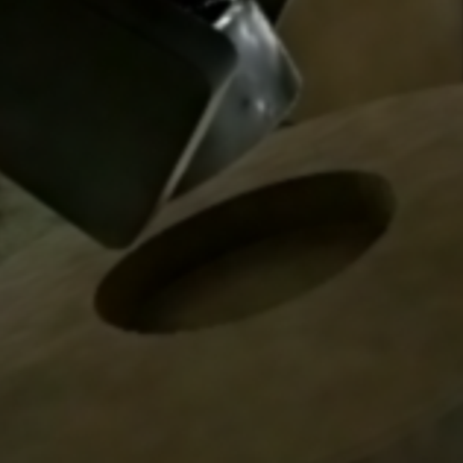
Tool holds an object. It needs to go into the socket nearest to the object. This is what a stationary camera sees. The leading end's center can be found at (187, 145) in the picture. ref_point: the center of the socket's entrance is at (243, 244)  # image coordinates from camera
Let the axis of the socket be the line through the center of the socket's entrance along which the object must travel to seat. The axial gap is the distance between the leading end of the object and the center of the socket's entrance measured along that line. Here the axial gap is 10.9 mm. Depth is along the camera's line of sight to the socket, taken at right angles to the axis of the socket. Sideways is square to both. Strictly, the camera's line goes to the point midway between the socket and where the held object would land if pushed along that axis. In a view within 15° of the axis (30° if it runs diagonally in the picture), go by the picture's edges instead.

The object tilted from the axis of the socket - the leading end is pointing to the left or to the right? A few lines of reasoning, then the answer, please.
Leading end at (187, 145)
10 mm back along its center line: (142, 68)
If it were straight, that would be at (155, 60)
The difference has a component of 15.7 px to the left
At about 9.36 px/mm, that's 15.7 / 9.36 = 1.7 mm
Its rear end leans asin(1.7 / 10) = 10° that way, so its leading end points to the right
So: Right

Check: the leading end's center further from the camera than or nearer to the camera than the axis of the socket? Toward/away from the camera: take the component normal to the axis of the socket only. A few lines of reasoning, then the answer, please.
Leading end at (187, 145), socket at (243, 244)
Gap along the axis ≈ 10.9 mm
Pushed straight in, it lands at (219, 234)
Its miss has a component of 18.6 px further from the camera
Scale that way ≈ 3.25 px/mm
Offset = 18.6 / 3.25 = 5.7 mm
So: Further

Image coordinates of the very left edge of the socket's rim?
(93, 298)

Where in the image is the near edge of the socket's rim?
(267, 310)

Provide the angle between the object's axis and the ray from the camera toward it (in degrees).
74°

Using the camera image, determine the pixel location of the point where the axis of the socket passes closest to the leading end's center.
(211, 150)
